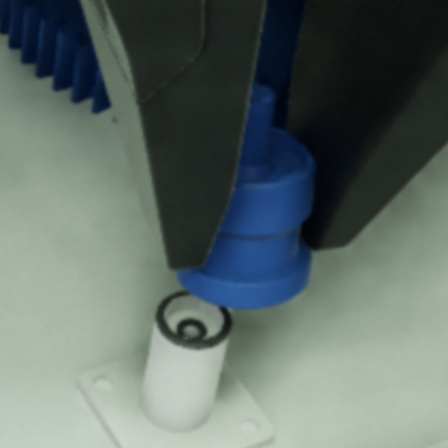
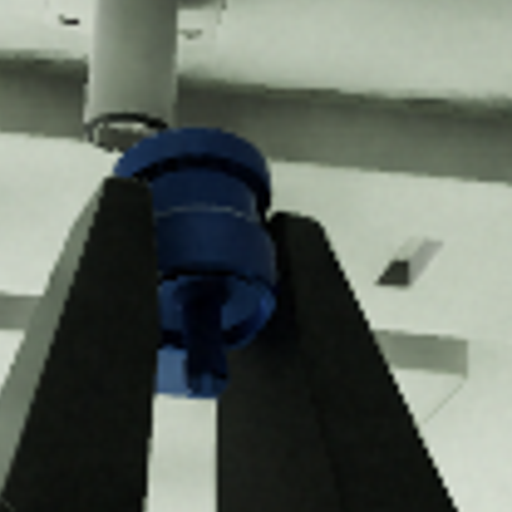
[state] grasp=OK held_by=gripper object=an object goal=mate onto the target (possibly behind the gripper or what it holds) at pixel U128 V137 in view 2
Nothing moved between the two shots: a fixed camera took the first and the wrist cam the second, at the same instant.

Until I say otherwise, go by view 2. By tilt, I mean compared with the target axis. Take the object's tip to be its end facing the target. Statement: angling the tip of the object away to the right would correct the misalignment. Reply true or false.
true
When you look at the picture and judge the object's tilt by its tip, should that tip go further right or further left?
The tip should go further right.
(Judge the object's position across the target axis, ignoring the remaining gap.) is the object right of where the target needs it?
yes
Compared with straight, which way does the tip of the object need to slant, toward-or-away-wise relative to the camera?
Toward the camera
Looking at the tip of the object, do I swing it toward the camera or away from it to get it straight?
Toward
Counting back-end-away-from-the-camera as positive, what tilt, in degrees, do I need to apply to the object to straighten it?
16 degrees
